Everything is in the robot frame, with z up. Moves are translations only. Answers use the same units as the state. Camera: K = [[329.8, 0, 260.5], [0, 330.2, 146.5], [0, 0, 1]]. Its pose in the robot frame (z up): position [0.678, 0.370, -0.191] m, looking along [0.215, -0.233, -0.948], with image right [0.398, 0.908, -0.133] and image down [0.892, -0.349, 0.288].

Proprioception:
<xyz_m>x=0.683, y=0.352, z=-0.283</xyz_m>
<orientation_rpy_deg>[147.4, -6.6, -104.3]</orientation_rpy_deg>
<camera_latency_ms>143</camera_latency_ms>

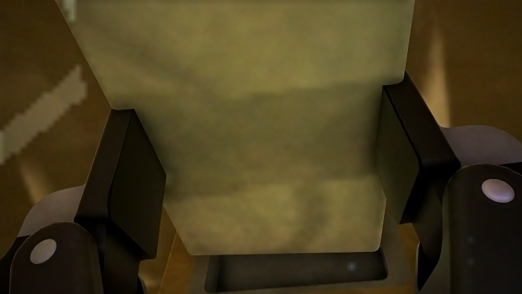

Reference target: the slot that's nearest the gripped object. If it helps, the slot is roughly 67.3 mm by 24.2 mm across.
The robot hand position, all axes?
x=0.683, y=0.352, z=-0.283

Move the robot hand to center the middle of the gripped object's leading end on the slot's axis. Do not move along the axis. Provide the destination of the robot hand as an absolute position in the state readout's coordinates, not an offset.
x=0.685, y=0.352, z=-0.279
